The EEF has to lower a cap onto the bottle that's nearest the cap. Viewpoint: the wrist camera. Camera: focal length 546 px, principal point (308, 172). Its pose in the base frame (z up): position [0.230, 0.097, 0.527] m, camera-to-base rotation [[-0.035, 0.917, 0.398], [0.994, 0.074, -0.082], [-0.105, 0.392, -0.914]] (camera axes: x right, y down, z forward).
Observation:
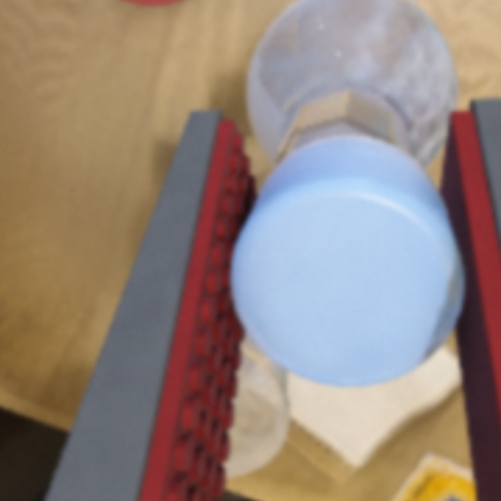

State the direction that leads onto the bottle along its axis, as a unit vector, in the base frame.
[0.00, 0.00, -1.00]
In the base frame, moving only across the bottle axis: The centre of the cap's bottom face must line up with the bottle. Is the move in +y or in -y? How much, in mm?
-y, 3 mm
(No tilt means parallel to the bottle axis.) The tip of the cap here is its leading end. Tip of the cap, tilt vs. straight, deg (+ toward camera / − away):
-6°
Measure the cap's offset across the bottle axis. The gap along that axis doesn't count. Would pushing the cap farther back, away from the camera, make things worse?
Yes
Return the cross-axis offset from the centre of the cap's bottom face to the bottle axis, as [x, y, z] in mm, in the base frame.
[-2.0, -2.6, 0.0]
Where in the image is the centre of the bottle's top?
(338, 182)
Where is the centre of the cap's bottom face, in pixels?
(349, 226)
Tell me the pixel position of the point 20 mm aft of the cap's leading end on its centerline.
(344, 284)
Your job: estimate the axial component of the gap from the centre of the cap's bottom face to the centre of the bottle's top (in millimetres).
13 mm
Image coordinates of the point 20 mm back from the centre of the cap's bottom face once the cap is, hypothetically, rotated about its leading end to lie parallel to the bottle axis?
(343, 298)
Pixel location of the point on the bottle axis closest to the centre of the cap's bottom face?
(334, 214)
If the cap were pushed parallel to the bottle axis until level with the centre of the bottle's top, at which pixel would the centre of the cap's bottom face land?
(351, 192)
